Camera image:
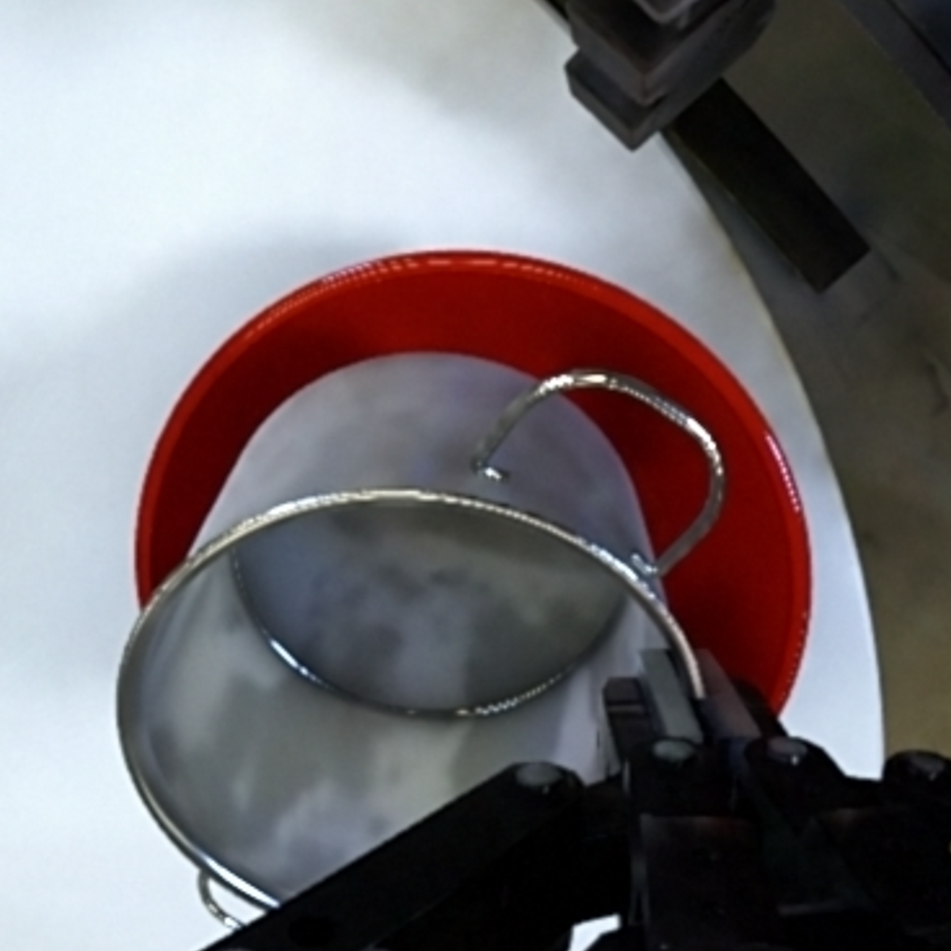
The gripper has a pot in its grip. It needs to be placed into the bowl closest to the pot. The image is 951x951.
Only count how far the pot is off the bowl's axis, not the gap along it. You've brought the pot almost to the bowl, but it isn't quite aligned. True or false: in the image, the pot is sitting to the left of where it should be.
True
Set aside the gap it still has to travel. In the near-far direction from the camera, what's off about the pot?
It's too near the camera.
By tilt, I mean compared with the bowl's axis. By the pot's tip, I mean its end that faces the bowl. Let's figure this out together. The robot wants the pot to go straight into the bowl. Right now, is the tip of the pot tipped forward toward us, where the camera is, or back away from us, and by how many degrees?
Forward toward us, 7 degrees.
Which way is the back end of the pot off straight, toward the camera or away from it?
Away from the camera, by 7°.
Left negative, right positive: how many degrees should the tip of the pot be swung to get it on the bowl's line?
8°
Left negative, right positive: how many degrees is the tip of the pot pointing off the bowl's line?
-8°
